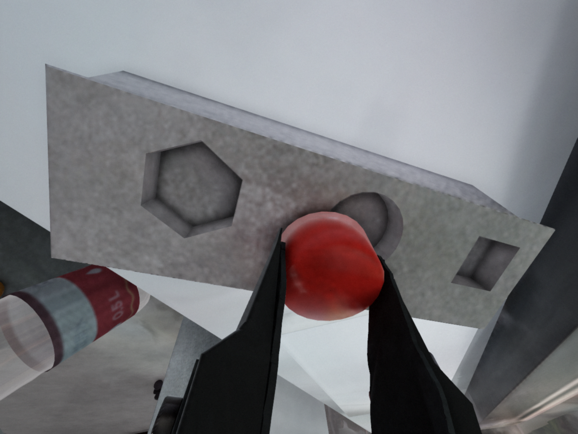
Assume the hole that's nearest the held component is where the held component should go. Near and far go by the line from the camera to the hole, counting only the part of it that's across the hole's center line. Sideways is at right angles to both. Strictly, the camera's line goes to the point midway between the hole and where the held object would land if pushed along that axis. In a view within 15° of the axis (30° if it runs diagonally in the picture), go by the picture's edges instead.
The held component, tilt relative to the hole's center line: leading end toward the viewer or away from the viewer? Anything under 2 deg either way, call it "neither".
Toward
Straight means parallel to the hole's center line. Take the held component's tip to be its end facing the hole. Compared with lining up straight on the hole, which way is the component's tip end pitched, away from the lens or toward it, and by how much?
Toward the lens, 5°
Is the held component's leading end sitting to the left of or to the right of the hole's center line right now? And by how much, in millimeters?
14.6 mm left
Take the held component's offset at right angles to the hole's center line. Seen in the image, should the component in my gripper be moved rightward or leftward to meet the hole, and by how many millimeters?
Rightward, 14.6 mm
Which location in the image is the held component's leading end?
(322, 250)
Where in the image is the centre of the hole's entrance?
(361, 234)
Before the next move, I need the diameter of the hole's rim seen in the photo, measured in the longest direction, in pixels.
89
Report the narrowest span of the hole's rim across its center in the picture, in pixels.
75
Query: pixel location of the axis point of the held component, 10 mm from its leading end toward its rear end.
(326, 271)
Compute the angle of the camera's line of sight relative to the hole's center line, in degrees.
35
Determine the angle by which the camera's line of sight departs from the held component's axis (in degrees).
41
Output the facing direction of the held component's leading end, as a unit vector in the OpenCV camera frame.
[0.00, -0.52, 0.86]
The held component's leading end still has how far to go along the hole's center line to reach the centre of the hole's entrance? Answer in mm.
5.8 mm
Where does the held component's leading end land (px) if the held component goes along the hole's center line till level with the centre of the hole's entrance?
(318, 242)
